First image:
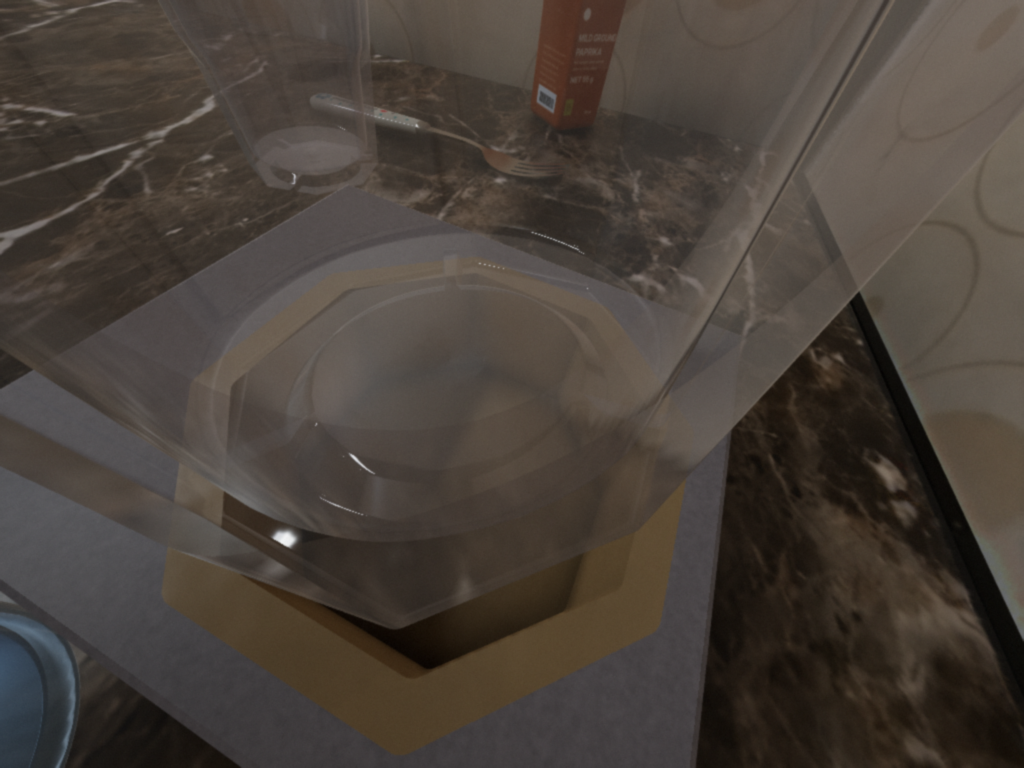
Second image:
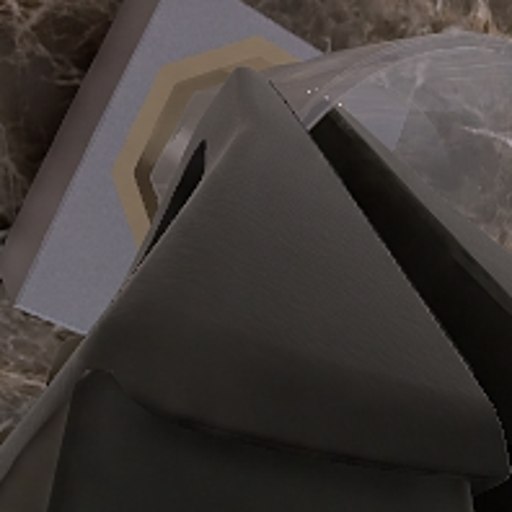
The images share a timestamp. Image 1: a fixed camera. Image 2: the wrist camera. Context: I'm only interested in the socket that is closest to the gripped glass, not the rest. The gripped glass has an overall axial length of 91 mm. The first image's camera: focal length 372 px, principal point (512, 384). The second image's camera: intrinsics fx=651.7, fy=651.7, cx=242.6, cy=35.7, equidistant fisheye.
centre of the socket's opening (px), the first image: (454, 407)
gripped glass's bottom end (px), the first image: (451, 374)
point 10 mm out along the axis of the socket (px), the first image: (454, 372)
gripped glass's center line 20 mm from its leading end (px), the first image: (428, 251)
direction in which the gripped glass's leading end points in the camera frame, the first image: [0.01, 0.69, 0.72]
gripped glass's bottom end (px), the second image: (264, 181)
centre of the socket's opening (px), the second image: (251, 177)
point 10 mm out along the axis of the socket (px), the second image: (267, 179)
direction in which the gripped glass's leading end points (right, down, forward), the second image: [-0.31, 0.00, 0.95]
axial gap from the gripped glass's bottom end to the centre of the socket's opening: 9 mm
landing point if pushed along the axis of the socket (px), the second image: (250, 179)
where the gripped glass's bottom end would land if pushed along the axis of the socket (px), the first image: (452, 405)

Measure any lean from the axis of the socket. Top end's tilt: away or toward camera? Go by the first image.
away

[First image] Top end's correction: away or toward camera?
toward

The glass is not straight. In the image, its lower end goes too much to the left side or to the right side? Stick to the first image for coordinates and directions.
right

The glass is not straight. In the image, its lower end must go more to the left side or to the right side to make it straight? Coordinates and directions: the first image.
left

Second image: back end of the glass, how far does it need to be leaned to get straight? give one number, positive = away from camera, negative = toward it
+6°

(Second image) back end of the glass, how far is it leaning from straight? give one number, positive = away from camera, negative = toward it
-6°
